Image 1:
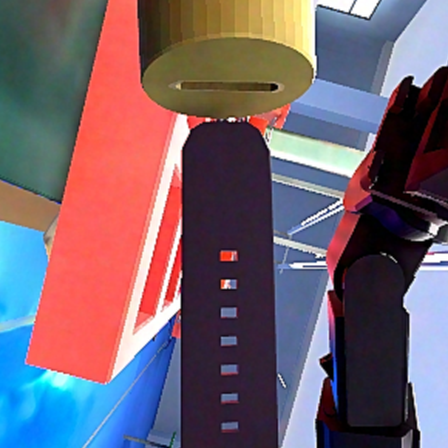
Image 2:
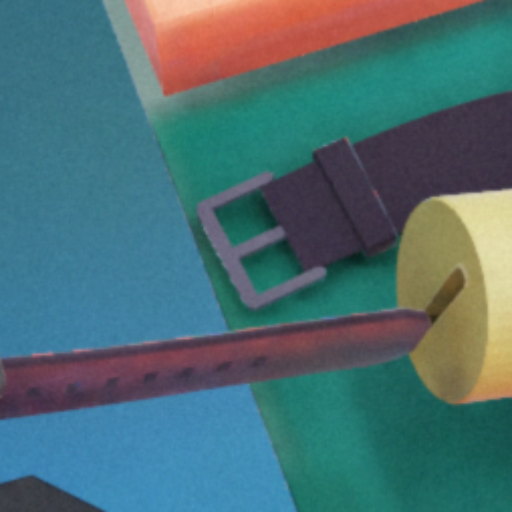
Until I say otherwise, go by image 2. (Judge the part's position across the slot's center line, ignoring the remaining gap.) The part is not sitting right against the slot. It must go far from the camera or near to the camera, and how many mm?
Far from the camera, by 2 mm.
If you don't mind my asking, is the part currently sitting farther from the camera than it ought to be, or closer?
closer
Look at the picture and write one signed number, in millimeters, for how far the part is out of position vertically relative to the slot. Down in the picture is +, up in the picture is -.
+5 mm
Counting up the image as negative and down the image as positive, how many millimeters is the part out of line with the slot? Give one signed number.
+5 mm
